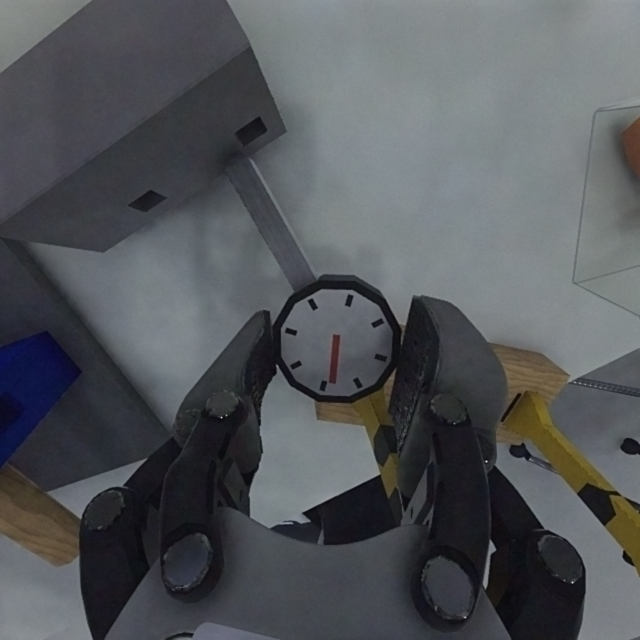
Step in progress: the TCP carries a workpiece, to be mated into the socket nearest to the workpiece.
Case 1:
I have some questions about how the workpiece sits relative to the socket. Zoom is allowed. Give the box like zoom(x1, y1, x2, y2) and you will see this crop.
zoom(150, 90, 310, 250)
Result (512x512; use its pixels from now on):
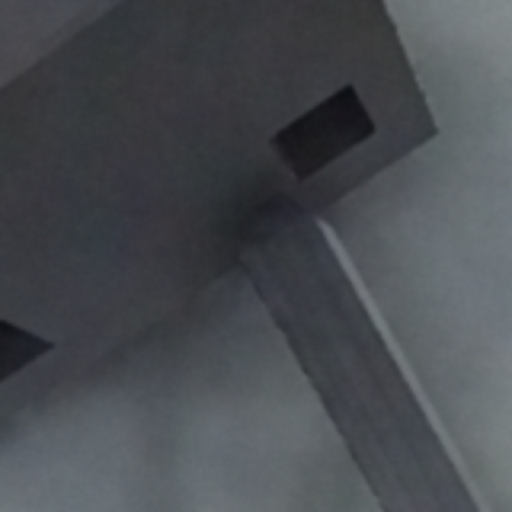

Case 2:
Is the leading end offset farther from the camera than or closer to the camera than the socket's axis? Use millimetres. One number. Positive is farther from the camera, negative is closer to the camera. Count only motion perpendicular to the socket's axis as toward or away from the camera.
5.4

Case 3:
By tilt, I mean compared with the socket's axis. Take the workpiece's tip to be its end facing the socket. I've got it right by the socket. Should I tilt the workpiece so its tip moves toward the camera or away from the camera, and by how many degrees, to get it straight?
Tip away from the camera, 8°

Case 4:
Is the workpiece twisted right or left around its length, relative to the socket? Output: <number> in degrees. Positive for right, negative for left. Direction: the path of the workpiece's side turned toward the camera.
-3

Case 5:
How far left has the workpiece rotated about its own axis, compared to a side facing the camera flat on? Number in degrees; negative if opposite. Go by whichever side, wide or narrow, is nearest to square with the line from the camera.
10

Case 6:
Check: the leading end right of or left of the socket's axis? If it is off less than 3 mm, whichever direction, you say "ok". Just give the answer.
left

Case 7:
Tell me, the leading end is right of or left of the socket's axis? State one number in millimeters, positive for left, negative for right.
8.7

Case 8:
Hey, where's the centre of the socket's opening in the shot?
(323, 135)

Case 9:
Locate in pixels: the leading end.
(267, 209)

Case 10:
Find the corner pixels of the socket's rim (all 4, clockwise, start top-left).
(266, 140), (350, 82), (377, 131), (299, 182)

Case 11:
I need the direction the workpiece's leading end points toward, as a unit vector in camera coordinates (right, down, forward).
[-0.49, -0.86, -0.16]

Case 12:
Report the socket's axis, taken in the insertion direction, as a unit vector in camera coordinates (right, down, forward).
[-0.49, -0.87, -0.02]

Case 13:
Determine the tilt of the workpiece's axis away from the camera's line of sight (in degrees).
70°

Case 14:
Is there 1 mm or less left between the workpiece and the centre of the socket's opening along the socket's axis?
yes

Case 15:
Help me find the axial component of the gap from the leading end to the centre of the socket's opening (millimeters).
0.5 mm

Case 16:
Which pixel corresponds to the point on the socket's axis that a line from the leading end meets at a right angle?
(326, 139)

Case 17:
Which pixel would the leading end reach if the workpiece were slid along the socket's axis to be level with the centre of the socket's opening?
(265, 205)

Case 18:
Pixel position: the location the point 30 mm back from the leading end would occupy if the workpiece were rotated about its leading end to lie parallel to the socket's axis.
(409, 458)

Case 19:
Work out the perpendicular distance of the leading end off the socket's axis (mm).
10.3 mm
